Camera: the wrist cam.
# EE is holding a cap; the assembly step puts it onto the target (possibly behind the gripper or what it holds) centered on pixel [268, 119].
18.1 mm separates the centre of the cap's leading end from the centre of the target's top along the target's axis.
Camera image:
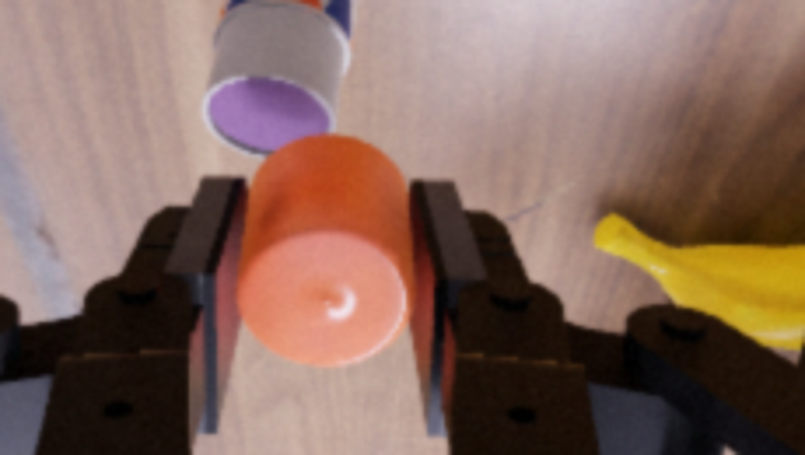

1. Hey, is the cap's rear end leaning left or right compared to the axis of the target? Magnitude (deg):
Right, 2°
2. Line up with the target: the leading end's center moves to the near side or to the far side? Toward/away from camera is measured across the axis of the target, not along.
Far side
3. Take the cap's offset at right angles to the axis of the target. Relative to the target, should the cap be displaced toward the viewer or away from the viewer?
Away from the viewer
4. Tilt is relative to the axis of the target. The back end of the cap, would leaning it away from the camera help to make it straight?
Yes
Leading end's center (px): (328, 203)
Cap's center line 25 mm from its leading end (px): (325, 301)
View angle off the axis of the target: 52°
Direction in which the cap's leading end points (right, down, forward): [0.00, -0.41, 0.91]
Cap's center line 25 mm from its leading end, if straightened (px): (310, 342)
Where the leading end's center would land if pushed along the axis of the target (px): (340, 119)
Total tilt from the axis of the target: 22°
